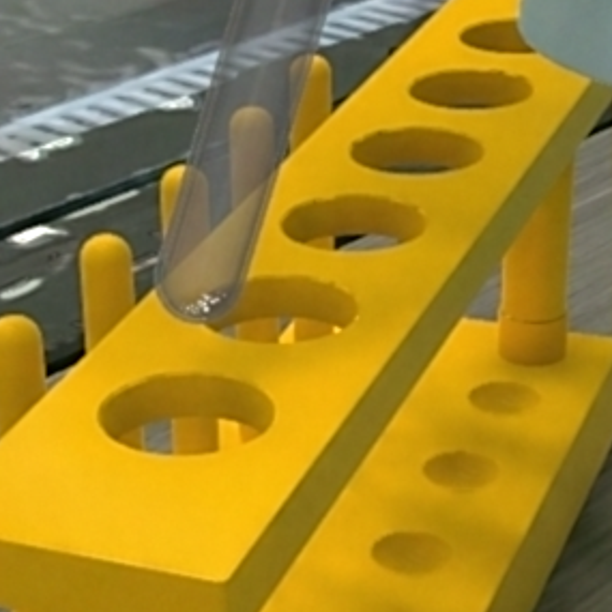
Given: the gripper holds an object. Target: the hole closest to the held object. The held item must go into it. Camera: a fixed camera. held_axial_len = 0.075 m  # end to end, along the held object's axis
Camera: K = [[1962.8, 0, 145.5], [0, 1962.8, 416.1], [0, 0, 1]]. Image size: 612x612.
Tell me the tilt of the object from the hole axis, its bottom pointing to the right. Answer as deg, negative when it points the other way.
-20
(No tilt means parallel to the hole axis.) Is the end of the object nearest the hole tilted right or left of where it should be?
left
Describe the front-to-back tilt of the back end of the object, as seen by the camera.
Leaning away from the camera
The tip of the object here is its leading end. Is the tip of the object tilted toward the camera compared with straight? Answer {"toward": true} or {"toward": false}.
{"toward": true}
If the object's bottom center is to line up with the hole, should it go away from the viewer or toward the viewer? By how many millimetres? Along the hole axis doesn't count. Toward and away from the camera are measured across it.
Toward, 10 mm
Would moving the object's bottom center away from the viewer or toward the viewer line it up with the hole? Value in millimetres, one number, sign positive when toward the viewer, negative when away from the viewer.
10
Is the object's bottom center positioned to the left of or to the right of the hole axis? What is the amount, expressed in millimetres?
0 mm
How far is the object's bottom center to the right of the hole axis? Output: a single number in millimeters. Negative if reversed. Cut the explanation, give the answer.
0
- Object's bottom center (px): [185, 322]
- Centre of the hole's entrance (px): [187, 411]
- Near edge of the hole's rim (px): [189, 454]
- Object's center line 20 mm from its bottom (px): [231, 171]
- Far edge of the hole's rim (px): [185, 371]
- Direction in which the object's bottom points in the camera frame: [-0.29, 0.96, -0.01]
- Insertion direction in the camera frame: [0.05, 0.88, 0.47]
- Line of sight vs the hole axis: 62°
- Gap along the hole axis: 7 mm
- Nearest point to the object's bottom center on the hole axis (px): [185, 358]
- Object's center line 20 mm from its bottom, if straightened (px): [178, 173]
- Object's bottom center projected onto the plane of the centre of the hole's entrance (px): [188, 373]
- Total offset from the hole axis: 10 mm
